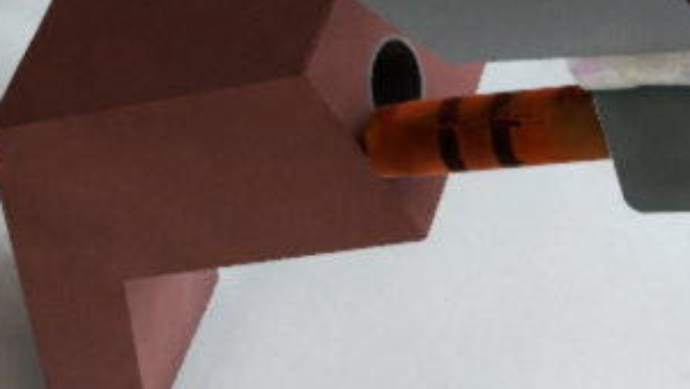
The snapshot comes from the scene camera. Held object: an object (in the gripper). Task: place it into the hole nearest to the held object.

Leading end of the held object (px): (378, 141)
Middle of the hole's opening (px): (397, 85)
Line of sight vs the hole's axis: 58°
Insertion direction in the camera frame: [-0.90, 0.09, 0.43]
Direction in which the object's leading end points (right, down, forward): [-0.95, 0.06, 0.30]
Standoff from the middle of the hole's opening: 1 mm
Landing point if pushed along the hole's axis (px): (371, 143)
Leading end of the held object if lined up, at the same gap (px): (404, 84)

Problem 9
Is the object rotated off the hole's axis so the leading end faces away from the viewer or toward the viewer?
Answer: Toward

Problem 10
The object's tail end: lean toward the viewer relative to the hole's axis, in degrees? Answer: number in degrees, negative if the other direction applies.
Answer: -8

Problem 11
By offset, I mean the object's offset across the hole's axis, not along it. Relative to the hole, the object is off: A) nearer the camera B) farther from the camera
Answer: A

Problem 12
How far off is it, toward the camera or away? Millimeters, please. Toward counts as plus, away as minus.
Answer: +8 mm

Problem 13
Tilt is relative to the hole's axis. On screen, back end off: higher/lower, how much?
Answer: Lower, 3°

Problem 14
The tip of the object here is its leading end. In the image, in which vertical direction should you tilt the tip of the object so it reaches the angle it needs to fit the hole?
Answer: Down
